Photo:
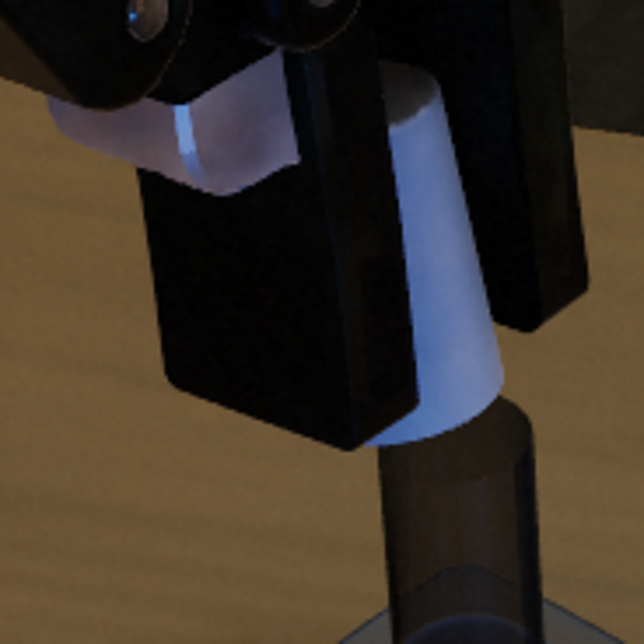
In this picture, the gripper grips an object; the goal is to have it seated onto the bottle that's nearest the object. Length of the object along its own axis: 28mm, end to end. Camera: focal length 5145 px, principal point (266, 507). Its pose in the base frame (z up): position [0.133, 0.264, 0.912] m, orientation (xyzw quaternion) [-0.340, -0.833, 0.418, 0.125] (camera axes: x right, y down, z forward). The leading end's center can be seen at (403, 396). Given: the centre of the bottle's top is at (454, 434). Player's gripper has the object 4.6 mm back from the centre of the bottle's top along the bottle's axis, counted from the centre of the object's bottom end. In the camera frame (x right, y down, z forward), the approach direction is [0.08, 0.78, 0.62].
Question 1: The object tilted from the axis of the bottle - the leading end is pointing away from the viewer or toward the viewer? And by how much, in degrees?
toward, 10.1°
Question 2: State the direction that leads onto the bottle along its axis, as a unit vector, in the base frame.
[0.00, 0.00, -1.00]
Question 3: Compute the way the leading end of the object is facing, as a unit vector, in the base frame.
[0.02, 0.22, -0.98]
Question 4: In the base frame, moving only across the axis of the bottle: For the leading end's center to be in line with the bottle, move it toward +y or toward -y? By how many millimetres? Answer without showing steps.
+y, 2.5 mm
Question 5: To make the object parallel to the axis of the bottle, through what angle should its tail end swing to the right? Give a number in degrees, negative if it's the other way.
7.5
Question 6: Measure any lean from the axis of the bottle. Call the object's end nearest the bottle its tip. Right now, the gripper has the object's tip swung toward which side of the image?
Right
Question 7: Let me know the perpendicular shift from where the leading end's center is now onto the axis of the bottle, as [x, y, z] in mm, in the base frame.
[-3.2, 2.5, 0.0]
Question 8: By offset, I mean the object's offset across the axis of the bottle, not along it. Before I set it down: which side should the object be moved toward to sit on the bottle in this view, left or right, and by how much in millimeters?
Right, 4.0 millimeters
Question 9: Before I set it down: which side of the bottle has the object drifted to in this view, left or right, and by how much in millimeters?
Left, 4.0 millimeters
